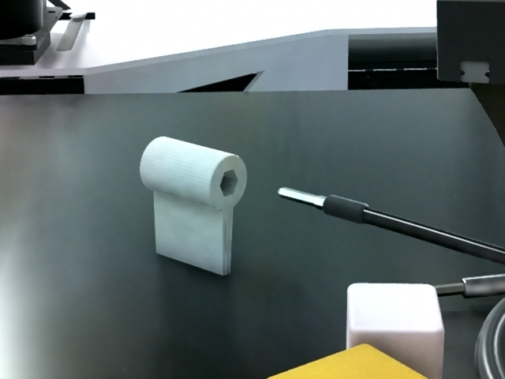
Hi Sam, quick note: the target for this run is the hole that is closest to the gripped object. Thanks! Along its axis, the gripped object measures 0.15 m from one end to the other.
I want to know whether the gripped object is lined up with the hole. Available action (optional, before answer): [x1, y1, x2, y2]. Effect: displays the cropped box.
[180, 110, 380, 310]
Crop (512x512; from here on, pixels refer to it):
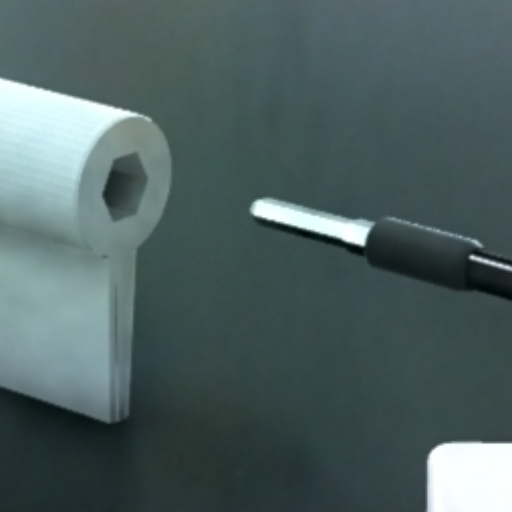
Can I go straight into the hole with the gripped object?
Yes. It's lined up and straight, so push it straight in.
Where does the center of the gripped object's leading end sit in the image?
[256, 209]
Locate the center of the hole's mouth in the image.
[125, 186]
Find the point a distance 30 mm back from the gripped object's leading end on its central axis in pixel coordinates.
[436, 258]
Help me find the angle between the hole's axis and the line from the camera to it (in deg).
52°
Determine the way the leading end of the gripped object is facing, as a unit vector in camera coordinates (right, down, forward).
[-0.77, -0.21, 0.60]
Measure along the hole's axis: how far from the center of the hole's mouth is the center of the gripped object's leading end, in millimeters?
23 mm
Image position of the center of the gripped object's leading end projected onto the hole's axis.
[252, 222]
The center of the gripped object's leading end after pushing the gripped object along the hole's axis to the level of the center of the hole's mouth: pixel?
[128, 174]
